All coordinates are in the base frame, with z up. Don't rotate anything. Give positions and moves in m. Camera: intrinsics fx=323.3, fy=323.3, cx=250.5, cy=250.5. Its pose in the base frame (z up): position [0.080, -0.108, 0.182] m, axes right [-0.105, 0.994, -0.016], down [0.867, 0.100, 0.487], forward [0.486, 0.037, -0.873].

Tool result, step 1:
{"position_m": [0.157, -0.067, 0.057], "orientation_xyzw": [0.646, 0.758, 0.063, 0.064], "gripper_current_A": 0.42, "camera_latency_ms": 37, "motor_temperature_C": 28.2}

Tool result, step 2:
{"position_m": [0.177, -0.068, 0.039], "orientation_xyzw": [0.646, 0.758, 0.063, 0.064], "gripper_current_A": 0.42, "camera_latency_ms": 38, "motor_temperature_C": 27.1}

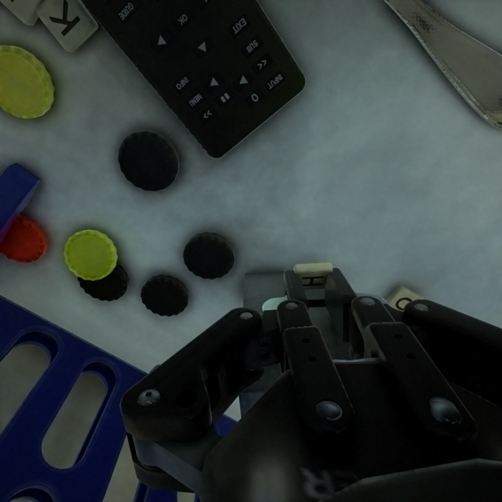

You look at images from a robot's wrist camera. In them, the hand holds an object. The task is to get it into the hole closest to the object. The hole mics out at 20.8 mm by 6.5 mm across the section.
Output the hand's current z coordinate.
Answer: 0.039 m

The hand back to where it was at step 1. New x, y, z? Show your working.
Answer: Now at [0.177, -0.068, 0.039]
Move by [-0.020, 0.001, 0.018]
x: 0.177 - 0.020 = 0.157
y: -0.068 + 0.001 = -0.067
z: 0.039 + 0.018 = 0.057
Answer: [0.157, -0.067, 0.057]
